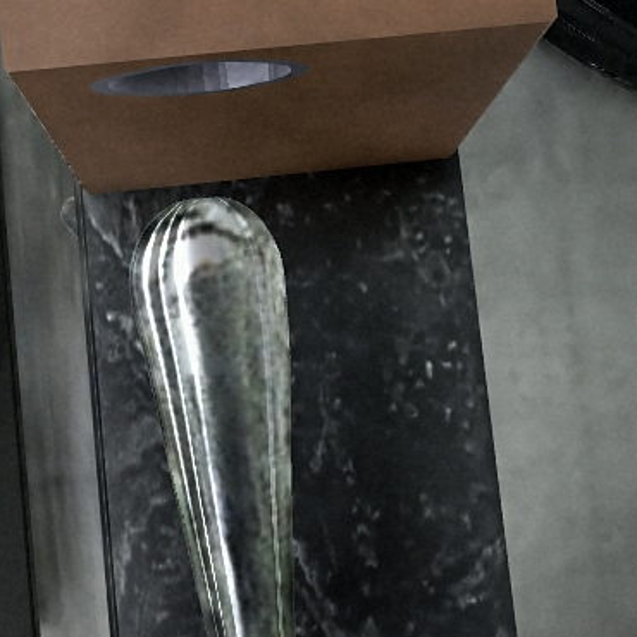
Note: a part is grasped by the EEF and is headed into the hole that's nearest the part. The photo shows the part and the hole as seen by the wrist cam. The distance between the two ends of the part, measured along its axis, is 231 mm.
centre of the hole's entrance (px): [200, 78]
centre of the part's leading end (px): [200, 198]
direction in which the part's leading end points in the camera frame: [-0.10, -0.98, -0.15]
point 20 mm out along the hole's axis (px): [215, 207]
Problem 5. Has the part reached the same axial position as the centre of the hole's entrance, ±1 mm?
no
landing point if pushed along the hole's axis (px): [184, 60]
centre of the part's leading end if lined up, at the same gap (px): [215, 209]
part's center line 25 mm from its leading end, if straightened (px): [220, 372]
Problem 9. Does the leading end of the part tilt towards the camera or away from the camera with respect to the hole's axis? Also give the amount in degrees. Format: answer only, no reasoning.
13.0° towards
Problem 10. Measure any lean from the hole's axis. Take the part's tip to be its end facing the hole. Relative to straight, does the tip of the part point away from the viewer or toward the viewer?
toward
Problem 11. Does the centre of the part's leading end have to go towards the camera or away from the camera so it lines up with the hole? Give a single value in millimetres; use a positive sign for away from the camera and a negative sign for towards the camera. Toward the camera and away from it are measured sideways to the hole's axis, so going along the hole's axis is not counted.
8
